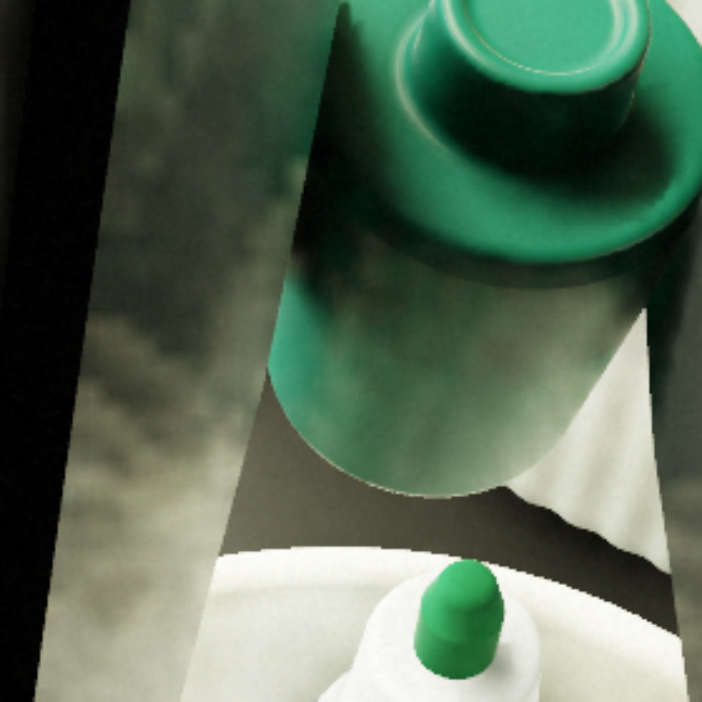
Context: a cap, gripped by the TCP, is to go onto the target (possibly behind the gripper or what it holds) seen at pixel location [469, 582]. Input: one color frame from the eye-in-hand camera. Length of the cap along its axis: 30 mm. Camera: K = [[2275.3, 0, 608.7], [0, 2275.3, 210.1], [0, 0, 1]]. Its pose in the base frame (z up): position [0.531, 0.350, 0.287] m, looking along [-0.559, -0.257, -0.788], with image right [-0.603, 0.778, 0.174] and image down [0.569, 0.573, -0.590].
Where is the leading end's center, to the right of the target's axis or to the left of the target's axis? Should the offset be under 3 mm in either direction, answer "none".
Left

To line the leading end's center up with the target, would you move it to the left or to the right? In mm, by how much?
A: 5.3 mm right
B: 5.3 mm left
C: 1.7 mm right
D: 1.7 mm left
A

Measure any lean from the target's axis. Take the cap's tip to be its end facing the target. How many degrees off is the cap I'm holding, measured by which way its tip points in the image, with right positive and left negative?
-3°

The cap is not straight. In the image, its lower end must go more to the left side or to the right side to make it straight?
right

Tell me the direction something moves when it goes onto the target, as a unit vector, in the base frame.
[0.00, 0.00, -1.00]

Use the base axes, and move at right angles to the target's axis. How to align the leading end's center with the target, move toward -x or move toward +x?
-x

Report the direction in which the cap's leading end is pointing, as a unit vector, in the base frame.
[0.02, -0.05, -1.00]

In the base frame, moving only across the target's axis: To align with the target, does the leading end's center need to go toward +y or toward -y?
+y

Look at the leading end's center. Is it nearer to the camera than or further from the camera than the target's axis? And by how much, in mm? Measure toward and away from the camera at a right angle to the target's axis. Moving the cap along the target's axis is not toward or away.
Further, 1.9 mm

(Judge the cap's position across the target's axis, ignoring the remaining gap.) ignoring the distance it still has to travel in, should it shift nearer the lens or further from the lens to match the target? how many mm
nearer the lens, 1.9 mm

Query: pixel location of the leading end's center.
(425, 359)

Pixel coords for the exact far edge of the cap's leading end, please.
(458, 232)

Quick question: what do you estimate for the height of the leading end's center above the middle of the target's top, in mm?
19.5 mm

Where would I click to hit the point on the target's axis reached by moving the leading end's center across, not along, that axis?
(516, 411)

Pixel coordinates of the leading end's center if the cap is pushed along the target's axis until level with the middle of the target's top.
(389, 535)
